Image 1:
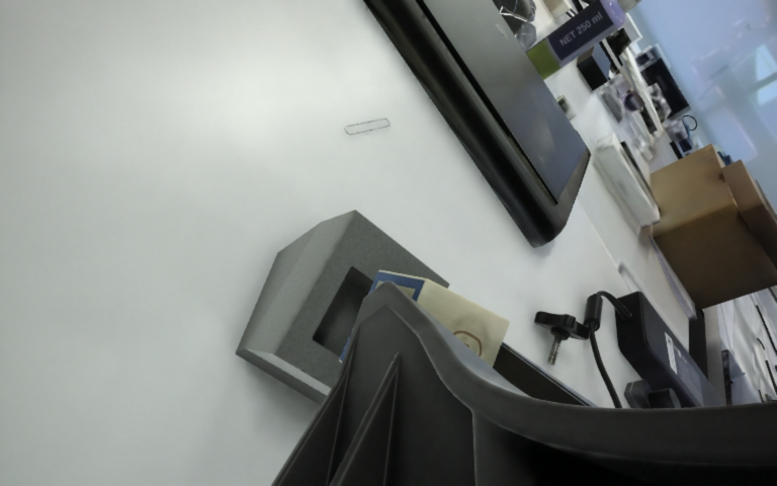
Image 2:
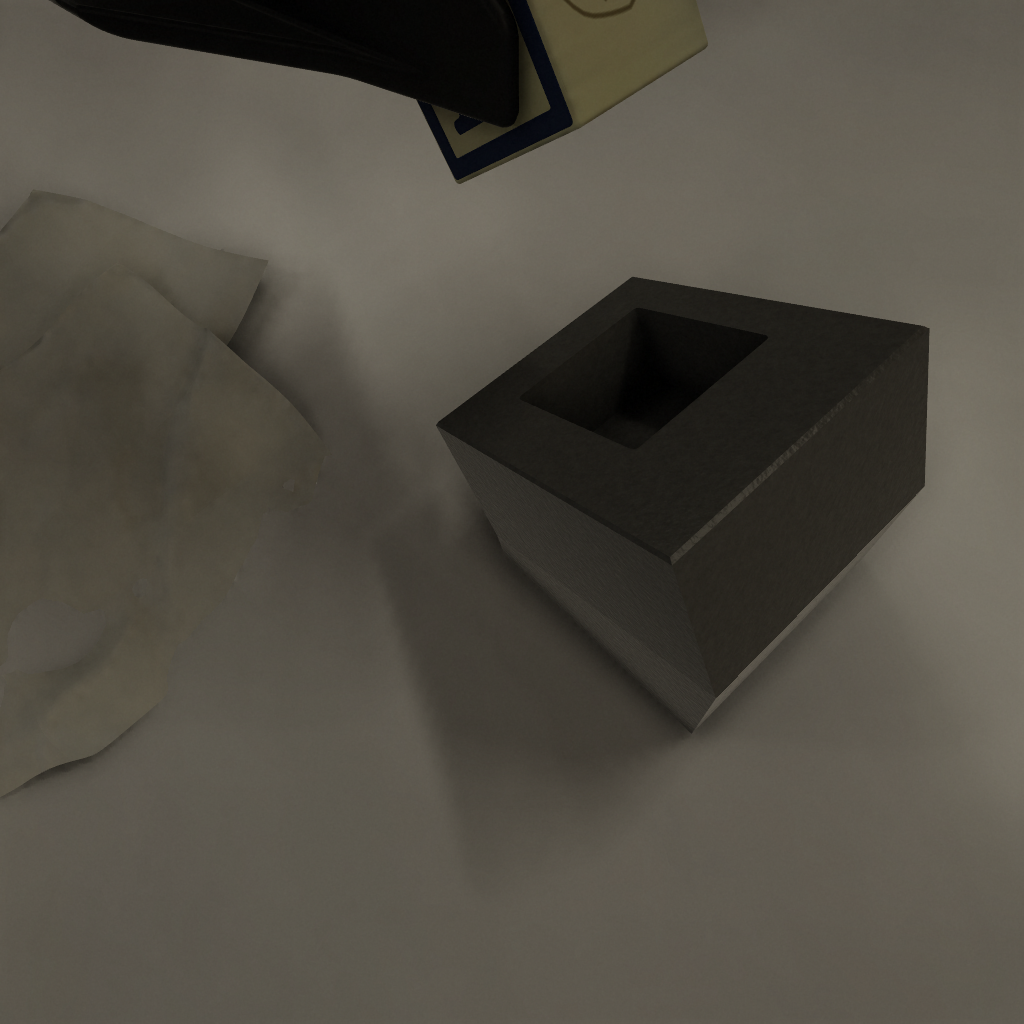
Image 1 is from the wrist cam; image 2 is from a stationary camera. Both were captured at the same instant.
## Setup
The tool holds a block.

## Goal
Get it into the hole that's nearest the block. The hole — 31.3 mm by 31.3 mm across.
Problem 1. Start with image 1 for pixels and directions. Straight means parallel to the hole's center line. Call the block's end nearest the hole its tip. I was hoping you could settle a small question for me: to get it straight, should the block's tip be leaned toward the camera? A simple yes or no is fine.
Yes
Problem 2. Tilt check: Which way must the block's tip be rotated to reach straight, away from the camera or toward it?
The tip must be rotated 6° toward the camera.
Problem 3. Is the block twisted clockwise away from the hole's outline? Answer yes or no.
No
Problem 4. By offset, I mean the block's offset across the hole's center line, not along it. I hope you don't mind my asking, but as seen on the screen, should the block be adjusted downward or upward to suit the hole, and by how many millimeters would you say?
Upward, 3 mm
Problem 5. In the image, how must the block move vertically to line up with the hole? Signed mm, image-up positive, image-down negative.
+3 mm
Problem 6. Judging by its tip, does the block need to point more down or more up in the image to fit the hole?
down
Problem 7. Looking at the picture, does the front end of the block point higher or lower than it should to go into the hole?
higher
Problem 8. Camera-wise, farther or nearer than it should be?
Nearer
